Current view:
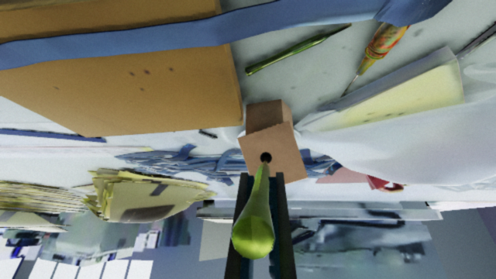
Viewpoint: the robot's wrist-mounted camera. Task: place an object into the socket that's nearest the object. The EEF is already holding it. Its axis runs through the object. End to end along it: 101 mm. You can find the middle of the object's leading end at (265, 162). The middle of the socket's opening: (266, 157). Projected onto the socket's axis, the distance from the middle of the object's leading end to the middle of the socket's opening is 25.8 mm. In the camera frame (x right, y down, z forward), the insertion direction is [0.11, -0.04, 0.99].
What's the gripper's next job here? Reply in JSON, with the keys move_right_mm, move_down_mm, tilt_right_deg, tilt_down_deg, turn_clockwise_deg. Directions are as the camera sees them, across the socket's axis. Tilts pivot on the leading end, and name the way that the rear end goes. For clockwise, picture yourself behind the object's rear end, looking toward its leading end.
{"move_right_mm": 0.2, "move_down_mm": -0.1, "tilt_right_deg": 1, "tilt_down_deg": 0, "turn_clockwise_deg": 0}

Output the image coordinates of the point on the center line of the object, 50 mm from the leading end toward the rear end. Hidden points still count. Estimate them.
(262, 179)

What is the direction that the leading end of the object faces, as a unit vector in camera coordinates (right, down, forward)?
[0.13, -0.05, 0.99]

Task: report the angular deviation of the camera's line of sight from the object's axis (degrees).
10°

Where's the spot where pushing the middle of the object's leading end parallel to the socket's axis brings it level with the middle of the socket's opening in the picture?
(265, 158)

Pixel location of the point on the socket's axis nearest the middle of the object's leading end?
(265, 162)
